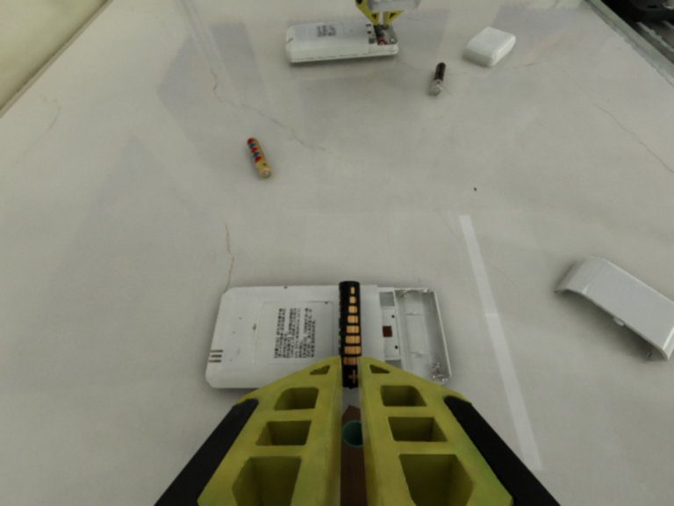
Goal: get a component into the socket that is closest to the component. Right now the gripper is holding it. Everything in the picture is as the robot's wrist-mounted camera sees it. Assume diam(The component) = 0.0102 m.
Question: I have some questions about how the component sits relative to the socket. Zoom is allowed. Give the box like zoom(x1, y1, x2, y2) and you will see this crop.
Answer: zoom(260, 296, 470, 506)
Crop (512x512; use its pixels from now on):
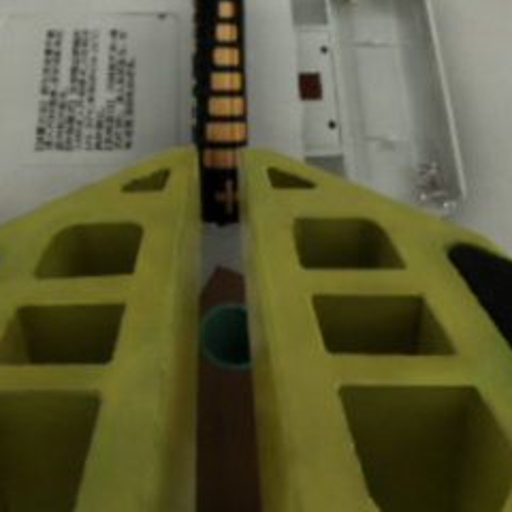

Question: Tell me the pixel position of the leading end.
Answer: x=220, y=225

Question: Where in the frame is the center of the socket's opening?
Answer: x=234, y=334

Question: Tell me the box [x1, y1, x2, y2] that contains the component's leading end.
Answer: [191, 218, 249, 233]

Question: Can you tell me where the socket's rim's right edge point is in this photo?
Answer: x=266, y=335

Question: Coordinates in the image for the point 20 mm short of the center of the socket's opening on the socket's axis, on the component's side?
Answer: x=233, y=228

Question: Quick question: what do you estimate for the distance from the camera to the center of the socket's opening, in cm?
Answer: 12.6 cm

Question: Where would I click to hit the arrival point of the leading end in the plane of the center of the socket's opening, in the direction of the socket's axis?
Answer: x=222, y=334

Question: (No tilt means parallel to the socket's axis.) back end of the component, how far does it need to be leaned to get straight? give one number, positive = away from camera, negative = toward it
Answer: -24°

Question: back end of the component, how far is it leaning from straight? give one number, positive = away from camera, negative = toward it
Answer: +24°
